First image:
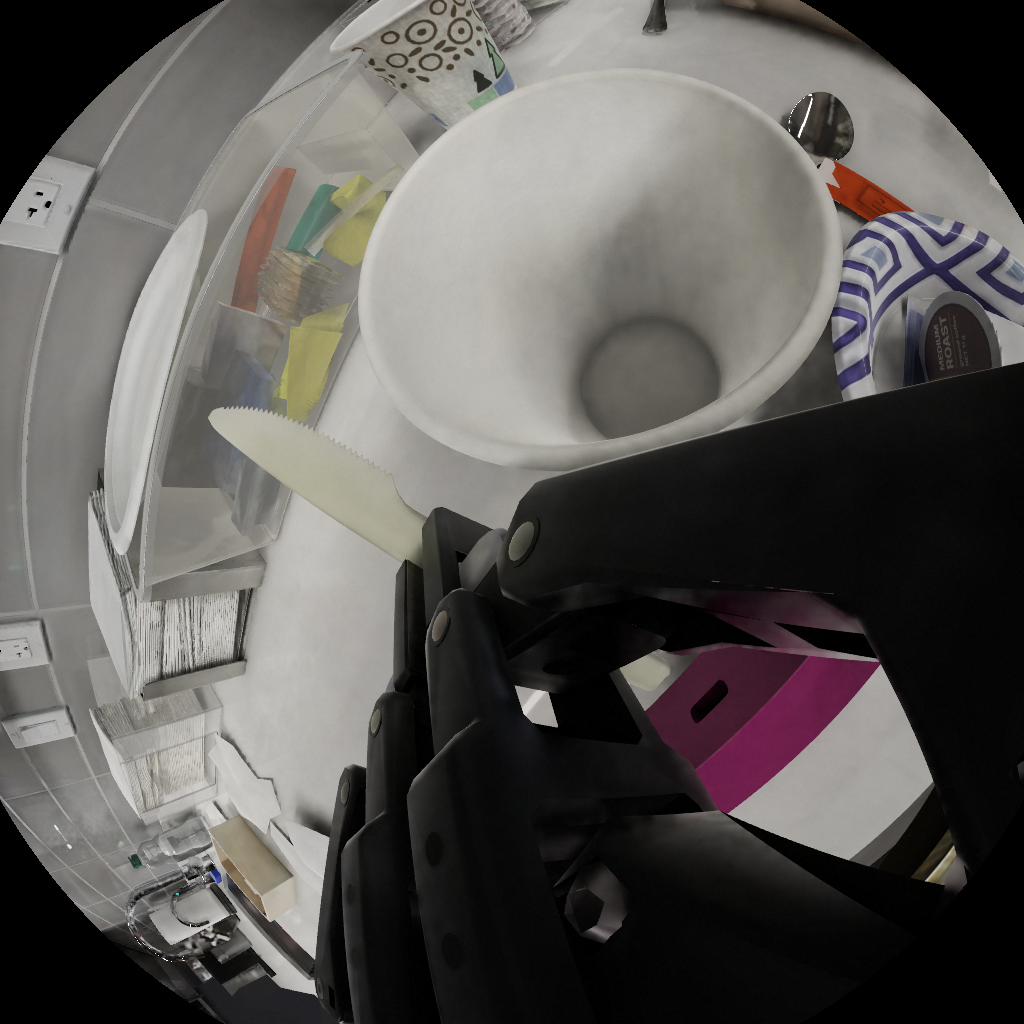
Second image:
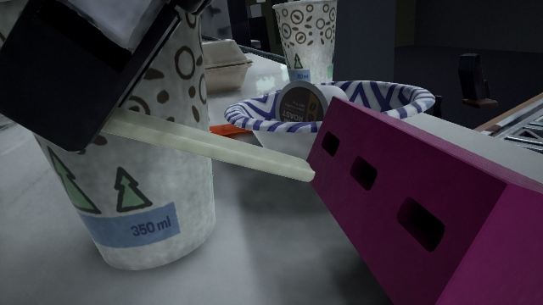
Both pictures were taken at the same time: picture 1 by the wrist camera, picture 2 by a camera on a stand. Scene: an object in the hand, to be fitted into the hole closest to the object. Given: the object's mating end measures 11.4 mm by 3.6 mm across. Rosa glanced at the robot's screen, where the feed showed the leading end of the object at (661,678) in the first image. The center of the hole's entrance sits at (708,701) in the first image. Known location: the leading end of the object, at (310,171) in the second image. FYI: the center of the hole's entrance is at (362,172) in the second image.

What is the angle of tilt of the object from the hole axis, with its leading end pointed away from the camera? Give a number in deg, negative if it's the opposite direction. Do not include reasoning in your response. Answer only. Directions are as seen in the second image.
0
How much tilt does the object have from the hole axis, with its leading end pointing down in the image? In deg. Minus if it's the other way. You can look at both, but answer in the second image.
-1
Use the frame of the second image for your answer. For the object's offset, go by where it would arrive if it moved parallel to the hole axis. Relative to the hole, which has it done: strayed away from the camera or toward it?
toward
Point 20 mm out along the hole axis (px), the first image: (662,678)
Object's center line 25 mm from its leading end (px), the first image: (593,643)
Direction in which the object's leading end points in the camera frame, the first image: [0.85, 0.52, 0.09]
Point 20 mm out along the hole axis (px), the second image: (304,155)
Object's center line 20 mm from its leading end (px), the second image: (245,154)
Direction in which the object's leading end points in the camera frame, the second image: [0.93, 0.26, 0.28]
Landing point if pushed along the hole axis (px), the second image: (360,185)
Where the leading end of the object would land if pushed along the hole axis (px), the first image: (700,697)
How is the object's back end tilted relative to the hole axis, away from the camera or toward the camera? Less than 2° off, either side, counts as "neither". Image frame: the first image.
neither
